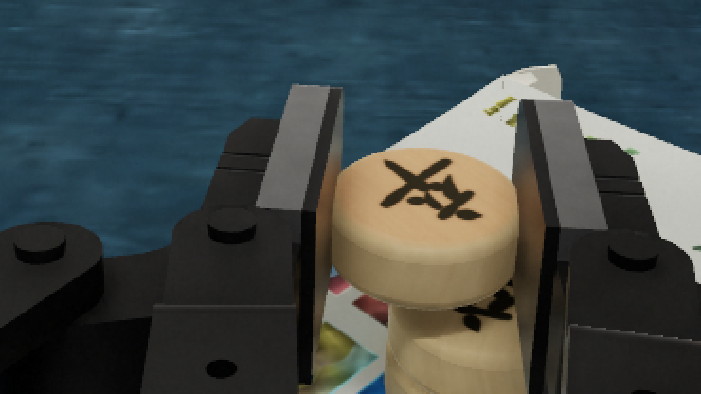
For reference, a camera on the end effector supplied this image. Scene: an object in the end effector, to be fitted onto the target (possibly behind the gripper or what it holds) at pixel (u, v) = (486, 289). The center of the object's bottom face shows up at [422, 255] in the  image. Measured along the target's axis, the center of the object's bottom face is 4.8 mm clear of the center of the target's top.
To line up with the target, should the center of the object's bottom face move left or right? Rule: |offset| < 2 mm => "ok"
right
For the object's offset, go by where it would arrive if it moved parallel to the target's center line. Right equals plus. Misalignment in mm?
-9.0 mm
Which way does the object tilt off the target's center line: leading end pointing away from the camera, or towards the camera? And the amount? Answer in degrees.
towards, 5°
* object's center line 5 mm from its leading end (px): [424, 223]
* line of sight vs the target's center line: 49°
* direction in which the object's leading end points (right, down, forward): [-0.03, 0.89, 0.45]
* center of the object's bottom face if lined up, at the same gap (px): [490, 262]
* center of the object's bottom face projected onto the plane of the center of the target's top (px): [419, 282]
